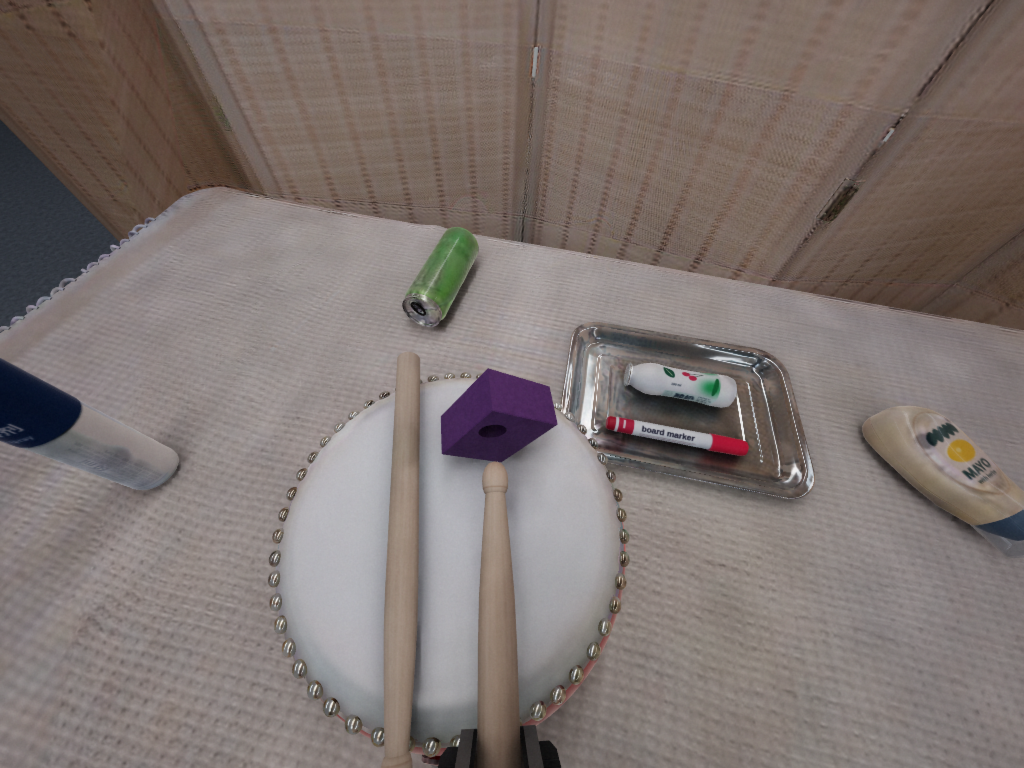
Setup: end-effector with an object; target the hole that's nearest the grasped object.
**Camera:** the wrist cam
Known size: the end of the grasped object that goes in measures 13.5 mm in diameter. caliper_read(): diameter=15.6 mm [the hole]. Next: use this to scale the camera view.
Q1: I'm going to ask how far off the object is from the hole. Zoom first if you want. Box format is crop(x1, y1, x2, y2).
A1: crop(390, 370, 560, 540)
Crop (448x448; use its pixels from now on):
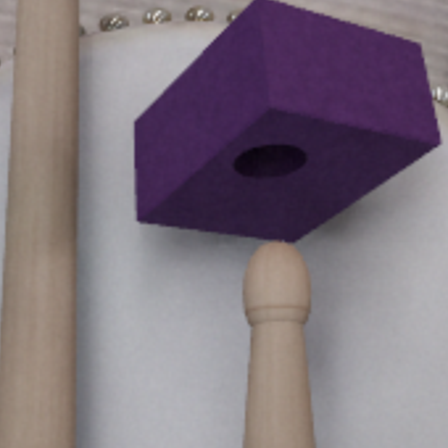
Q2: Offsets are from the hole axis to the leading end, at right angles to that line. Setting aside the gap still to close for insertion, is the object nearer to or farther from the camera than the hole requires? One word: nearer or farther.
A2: farther
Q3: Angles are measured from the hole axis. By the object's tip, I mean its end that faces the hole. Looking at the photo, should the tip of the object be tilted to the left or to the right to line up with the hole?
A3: To the left.
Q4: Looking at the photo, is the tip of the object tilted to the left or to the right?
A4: To the right.
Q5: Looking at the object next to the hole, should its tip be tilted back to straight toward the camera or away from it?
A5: Its tip should be tilted back away from the camera.
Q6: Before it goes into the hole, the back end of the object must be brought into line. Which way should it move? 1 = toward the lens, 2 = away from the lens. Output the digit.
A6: 1
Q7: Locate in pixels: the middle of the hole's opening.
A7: [270, 161]
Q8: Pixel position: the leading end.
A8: [276, 242]
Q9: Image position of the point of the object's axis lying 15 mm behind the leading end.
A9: [277, 318]
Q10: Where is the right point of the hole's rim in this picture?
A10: [307, 157]
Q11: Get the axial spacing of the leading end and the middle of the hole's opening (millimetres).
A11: 16.7 mm
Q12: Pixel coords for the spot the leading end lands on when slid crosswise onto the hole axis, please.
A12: [278, 237]
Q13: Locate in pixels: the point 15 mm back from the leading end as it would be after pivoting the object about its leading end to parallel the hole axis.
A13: [284, 315]
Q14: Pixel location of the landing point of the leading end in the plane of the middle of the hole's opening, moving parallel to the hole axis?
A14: [268, 167]
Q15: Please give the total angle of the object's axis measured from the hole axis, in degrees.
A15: 8.0°
